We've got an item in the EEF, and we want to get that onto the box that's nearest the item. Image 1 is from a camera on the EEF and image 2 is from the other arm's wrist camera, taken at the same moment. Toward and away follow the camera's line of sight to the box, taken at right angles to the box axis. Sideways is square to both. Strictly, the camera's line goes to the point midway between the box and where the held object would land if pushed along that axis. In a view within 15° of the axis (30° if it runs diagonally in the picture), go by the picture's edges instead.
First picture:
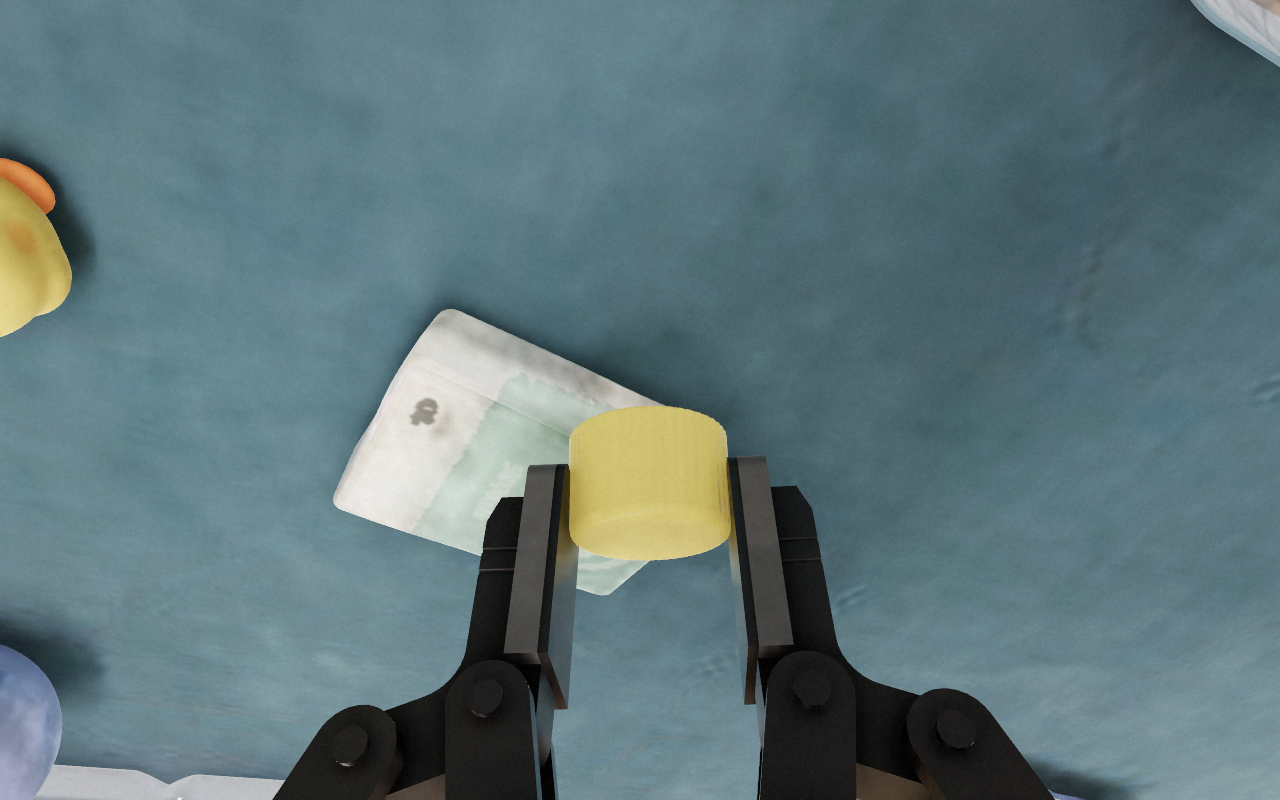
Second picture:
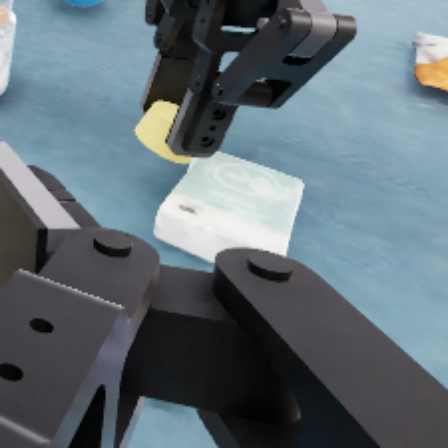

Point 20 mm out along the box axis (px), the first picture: (515, 578)
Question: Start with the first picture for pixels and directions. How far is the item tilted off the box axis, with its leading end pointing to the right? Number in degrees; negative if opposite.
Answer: -2
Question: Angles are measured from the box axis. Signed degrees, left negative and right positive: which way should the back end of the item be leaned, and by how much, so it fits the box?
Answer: -2°
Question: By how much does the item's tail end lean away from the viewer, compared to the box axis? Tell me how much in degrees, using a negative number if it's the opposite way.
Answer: 20
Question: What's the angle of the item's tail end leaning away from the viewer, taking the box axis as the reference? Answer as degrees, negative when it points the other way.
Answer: 20
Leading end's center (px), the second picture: (161, 145)
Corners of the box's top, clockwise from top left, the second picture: (198, 143), (307, 179), (282, 255), (161, 207)
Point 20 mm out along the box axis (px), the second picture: (246, 160)
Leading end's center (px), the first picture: (647, 439)
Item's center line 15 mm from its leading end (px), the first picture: (650, 514)
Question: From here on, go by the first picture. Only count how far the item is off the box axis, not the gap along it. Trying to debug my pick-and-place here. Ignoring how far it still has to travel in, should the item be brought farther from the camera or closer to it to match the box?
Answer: Farther
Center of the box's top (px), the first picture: (524, 502)
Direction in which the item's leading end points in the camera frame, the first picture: [-0.02, -0.89, 0.45]
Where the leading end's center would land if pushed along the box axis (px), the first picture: (647, 412)
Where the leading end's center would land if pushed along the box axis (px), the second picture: (158, 156)
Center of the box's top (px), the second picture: (235, 193)
